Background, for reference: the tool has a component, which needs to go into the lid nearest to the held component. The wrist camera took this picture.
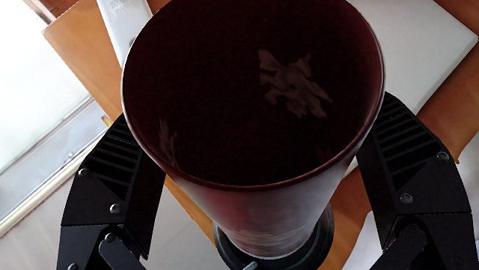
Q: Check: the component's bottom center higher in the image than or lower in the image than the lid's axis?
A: Higher
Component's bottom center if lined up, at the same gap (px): (269, 218)
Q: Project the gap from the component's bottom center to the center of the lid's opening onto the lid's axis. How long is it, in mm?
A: Hard to tell from nearly end-on: probably 0 to 30 mm. A side view would help.
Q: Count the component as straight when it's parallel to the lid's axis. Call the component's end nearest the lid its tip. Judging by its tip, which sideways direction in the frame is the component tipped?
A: Left
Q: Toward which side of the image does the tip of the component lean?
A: Left
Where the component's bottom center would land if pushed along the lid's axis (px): (270, 215)
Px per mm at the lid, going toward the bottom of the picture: 1.4
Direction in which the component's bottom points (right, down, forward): [0.10, 0.45, 0.89]
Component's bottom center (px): (268, 212)
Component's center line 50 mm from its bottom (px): (265, 189)
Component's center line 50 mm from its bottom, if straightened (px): (260, 199)
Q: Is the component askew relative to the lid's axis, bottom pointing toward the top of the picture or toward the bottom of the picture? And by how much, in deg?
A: Down, 6.9 degrees
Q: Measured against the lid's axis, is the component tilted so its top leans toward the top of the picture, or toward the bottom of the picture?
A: Up
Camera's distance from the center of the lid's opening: 29.3 cm
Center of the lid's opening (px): (270, 220)
